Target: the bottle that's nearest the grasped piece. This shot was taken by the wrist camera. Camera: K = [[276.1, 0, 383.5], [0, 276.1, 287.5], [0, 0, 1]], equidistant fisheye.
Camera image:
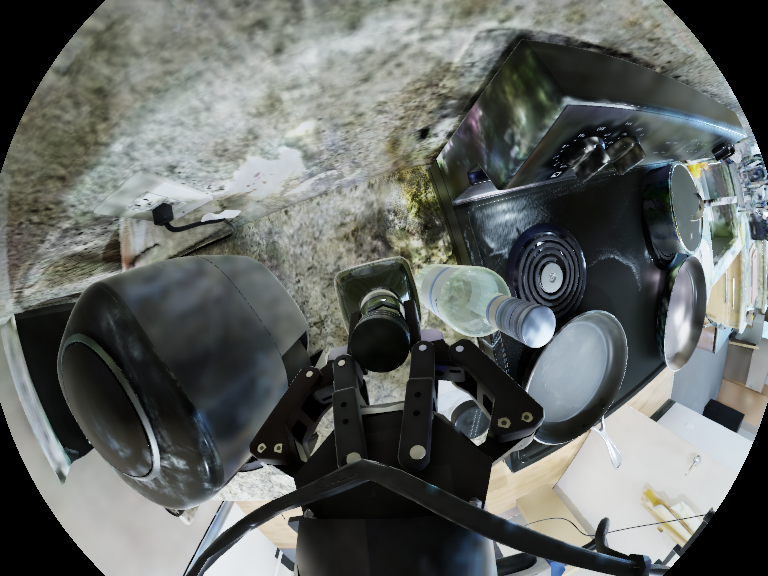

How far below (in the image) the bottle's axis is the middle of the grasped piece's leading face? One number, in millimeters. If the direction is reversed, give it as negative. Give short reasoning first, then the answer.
Leading end at (382, 335), bottle at (384, 325)
Gap along the axis ≈ 5.1 mm
Pushed straight on, it lands at (381, 332)
Its miss has a component of 7.2 px down in the image
Scale that way ≈ 1.65 px/mm
Offset = 7.2 / 1.65 = 4.4 mm
So: 4.4

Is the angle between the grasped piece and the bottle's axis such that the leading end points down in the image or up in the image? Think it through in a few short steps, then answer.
Leading end at (382, 335)
10 mm back along its center line: (380, 341)
If it were straight, that would be at (383, 340)
The difference has a component of 1.9 px down in the image
At about 1.78 px/mm, that's 1.9 / 1.78 = 1.1 mm
Its rear end leans asin(1.1 / 10) = 6° that way, so its leading end points up in the image
So: up

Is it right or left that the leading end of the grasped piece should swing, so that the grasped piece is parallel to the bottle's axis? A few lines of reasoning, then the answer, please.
Leading end at (382, 335)
10 mm back along its center line: (380, 341)
If it were straight, that would be at (383, 340)
The difference has a component of 2.7 px left
At about 1.87 px/mm, that's 2.7 / 1.87 = 1.4 mm
Its rear end leans asin(1.4 / 10) = 8° that way, so its leading end points right
So: left

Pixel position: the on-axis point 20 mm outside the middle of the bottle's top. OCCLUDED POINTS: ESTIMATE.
(387, 334)

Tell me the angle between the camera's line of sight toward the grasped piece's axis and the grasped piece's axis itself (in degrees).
22 degrees

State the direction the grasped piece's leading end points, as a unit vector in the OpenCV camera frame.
[0.09, -0.20, 0.98]

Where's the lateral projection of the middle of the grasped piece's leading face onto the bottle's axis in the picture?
(385, 327)

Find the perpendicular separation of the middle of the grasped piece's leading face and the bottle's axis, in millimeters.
4.7 mm

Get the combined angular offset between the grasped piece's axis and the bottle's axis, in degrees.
10 degrees
